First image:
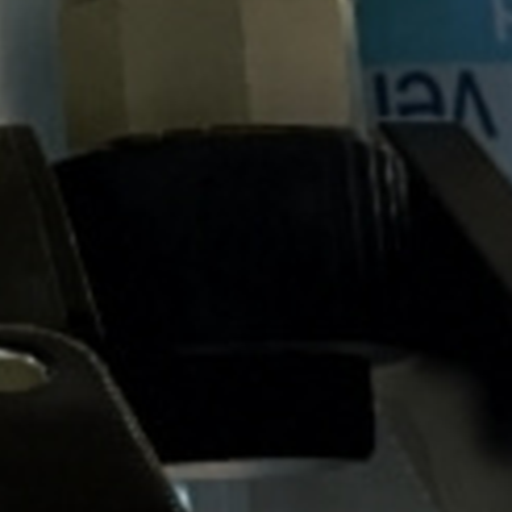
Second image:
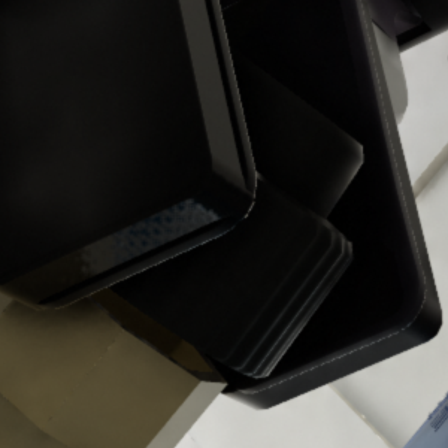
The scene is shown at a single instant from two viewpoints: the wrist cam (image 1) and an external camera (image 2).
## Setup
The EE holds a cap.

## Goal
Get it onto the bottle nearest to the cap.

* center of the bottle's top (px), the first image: (218, 148)
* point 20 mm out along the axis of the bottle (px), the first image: (244, 434)
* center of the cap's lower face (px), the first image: (211, 172)
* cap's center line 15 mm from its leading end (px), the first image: (231, 386)
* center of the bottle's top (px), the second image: (124, 302)
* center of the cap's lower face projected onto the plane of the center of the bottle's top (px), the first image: (209, 148)
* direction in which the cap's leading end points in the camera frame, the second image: [-0.59, 0.80, 0.00]
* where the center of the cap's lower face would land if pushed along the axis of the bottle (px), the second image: (119, 299)
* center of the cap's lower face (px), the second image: (132, 283)
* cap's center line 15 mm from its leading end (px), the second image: (239, 138)

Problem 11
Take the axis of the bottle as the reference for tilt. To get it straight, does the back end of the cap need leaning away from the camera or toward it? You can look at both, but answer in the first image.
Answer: Away from the camera

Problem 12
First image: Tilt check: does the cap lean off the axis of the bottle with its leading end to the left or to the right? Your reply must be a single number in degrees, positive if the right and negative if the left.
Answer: 0
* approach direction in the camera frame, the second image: [-0.64, 0.77, 0.03]

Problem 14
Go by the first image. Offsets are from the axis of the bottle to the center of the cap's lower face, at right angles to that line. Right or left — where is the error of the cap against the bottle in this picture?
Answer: Left

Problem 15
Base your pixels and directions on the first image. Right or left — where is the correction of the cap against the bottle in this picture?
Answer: Right
